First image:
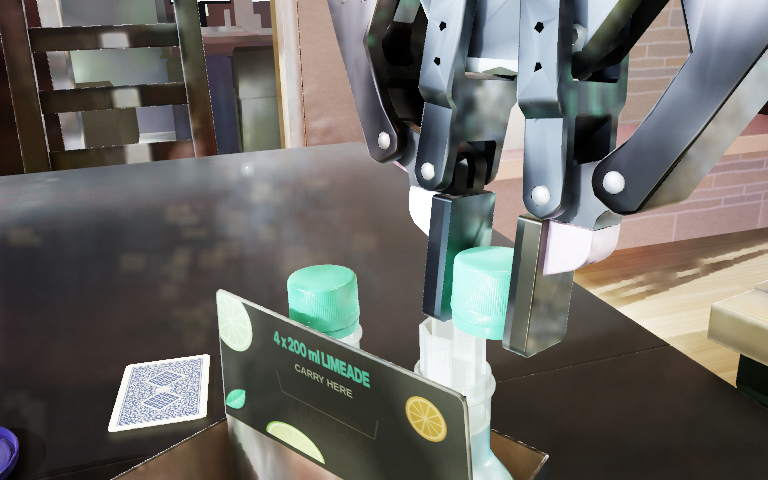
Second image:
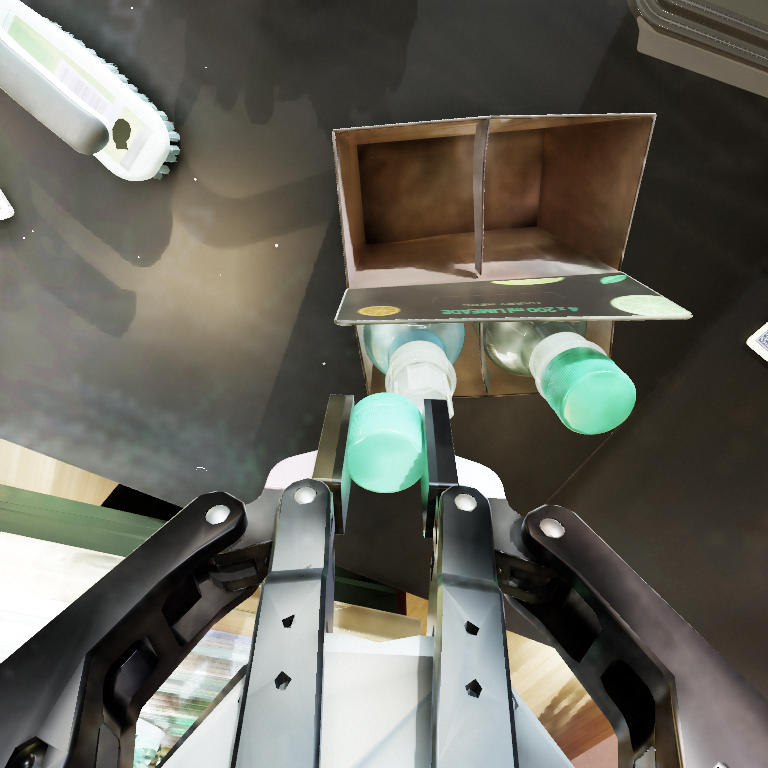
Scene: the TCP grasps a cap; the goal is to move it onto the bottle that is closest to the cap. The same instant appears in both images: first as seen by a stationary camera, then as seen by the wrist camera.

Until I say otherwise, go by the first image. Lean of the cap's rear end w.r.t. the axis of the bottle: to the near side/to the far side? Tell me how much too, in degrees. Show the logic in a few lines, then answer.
If it were straight, the cap would be seen about 63° from end-on
It's seen about 66° from end-on
Its rear end leans 66 - 63 = 3° to the far side, so its leading end points to the near side
=> Far side, 3 degrees

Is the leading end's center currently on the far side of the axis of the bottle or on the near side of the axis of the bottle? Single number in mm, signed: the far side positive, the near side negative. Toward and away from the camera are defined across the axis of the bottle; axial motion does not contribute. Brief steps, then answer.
The first image: leading end at (493, 321), bottle at (452, 326)
The second image: leading end at (385, 423), bottle at (424, 409)
Let g be the gap along the axis, d the offset away from the first image's camera, and s the offset to the right in the first image
s ≈ 12.2 mm
In the first image it looks 1.4 mm out along the axis: 0.89 g + 0.46 d - 0.02 s = 1.4
In the second image it looks 2.9 mm out along the axis: 0.52 g + 0.77 d + 0.38 s = 2.9
Solving: g = 4.6 mm, d = -5.4 mm
=> -5.4

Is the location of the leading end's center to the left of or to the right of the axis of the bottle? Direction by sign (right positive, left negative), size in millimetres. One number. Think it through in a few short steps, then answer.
Leading end at (493, 321), bottle at (452, 326)
Gap along the axis ≈ 4.6 mm
Pushed straight on, it lands at (493, 335)
Its miss has a component of 41.0 px right
Scale that way ≈ 3.36 px/mm
Offset = 41.0 / 3.36 = 12.2 mm
=> +12.2

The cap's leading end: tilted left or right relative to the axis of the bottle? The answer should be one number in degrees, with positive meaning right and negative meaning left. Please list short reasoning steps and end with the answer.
Leading end at (493, 321)
10 mm back along its center line: (495, 290)
If it were straight, that would be at (494, 290)
The difference has a component of 1.5 px right
At about 3.52 px/mm, that's 1.5 / 3.52 = 0.4 mm
Its rear end leans asin(0.4 / 10) = 2° that way, so its leading end points left
=> -2
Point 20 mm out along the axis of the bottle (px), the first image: (452, 265)
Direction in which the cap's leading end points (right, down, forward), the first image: [-0.01, 0.96, 0.29]
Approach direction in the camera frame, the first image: [0.04, 0.94, 0.34]
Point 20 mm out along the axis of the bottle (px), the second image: (429, 444)
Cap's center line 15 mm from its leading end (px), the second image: (385, 453)
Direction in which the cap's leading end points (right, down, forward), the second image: [0.01, -0.52, 0.86]
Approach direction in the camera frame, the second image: [0.01, -0.46, 0.89]
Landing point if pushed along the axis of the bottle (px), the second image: (385, 416)

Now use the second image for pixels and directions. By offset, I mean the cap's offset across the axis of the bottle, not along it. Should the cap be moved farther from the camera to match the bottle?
No
